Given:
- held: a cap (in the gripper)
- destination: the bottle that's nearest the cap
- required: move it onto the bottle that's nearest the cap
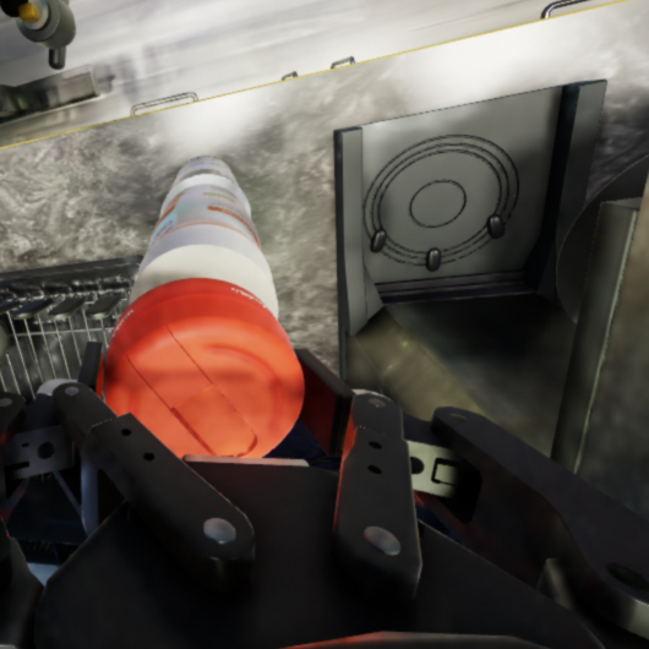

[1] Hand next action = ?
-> Tilt the cap's back end 10° left and 3° to the near side, pivoting on its leading end. Shift the cap 2.7 mm right and 12.8 mm to the near side. Then guide it straight on.
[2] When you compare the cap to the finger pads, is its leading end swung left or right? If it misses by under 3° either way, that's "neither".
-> neither
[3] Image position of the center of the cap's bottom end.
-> (191, 355)
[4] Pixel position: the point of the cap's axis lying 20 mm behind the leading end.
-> (199, 387)
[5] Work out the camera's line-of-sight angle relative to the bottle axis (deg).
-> 28
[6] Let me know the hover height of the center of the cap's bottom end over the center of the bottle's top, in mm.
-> 12.1
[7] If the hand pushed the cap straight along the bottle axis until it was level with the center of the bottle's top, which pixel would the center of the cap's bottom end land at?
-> (192, 340)
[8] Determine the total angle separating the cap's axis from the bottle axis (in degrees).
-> 11
